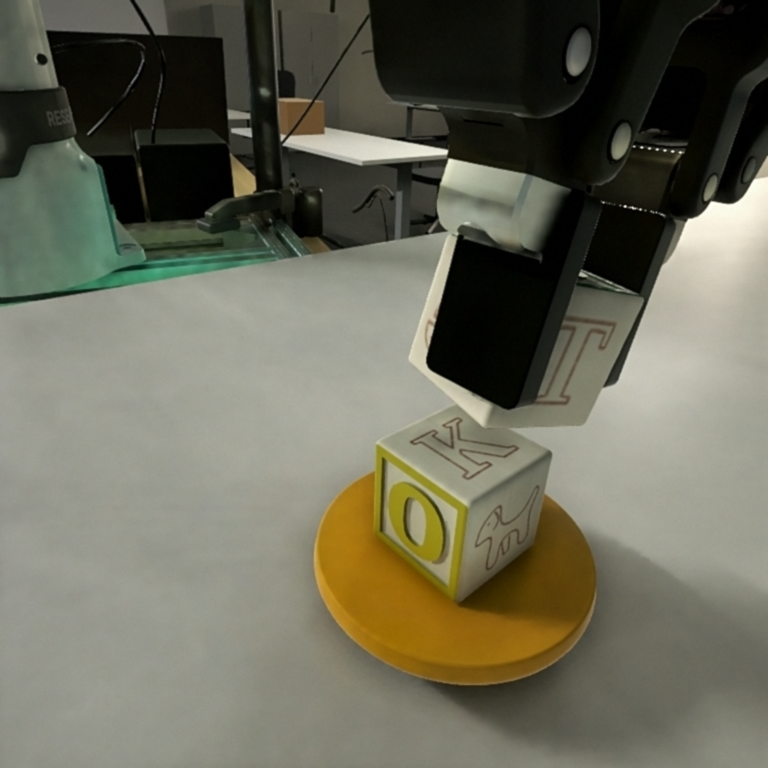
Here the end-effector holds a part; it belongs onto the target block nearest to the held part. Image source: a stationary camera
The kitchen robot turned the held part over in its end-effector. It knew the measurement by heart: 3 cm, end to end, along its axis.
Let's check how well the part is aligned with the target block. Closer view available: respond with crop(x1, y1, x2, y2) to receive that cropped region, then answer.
crop(360, 250, 720, 610)
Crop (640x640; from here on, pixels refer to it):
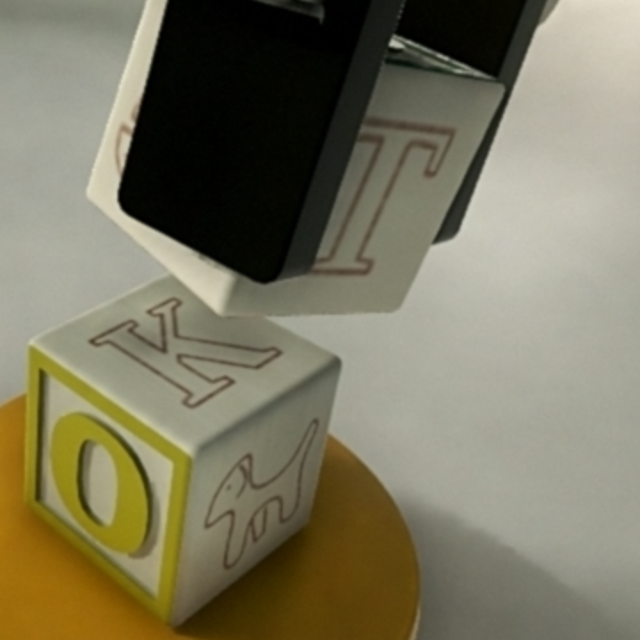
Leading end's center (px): [237, 255]
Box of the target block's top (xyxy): [23, 264, 348, 457]
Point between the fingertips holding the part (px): [297, 232]
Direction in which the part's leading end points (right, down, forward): [-0.27, 0.88, 0.39]
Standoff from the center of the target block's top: 14 mm
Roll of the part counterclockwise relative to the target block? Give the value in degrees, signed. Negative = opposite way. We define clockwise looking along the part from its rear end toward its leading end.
-13
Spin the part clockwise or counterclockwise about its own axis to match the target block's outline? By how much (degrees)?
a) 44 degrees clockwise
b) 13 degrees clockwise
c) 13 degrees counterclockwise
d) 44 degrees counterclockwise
c
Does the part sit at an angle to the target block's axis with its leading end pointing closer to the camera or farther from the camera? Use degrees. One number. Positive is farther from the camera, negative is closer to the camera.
-8
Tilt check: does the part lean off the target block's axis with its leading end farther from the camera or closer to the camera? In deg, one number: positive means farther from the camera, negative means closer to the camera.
-8
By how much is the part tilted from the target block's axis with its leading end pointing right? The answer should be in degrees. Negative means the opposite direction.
-13
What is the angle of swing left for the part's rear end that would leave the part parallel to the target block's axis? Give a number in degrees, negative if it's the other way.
13
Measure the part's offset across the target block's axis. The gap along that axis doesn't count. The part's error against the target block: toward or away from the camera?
Away
